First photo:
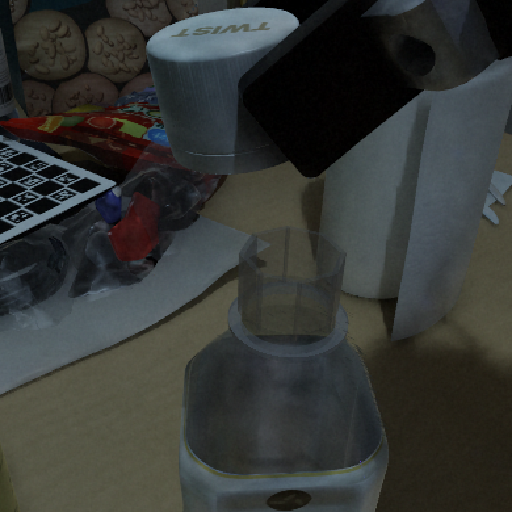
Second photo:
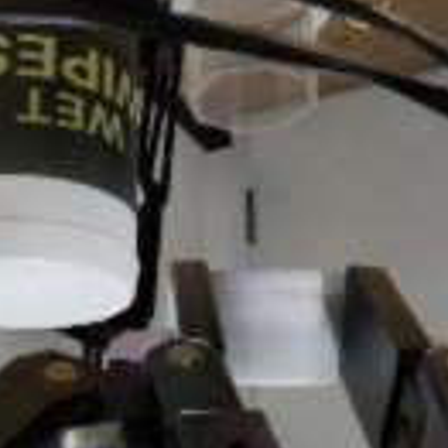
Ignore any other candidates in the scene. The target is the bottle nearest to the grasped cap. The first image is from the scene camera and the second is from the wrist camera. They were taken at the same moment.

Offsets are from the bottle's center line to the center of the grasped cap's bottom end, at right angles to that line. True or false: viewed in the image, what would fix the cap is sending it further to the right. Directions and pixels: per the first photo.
True
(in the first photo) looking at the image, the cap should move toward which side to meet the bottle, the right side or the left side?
the right side
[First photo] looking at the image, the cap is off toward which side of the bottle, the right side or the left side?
the left side
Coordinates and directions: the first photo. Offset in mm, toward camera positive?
6.5 mm
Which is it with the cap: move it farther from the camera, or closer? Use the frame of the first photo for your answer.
Move it farther from the camera, 6.5 mm.
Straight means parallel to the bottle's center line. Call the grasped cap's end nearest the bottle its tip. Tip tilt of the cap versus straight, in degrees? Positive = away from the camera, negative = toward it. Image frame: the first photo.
+3°
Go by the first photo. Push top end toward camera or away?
away
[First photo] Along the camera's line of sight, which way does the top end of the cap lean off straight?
Toward the camera
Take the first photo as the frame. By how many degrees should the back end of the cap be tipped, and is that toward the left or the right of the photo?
13°, toward the right.
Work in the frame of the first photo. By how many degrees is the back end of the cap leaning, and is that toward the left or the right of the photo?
13°, toward the left.
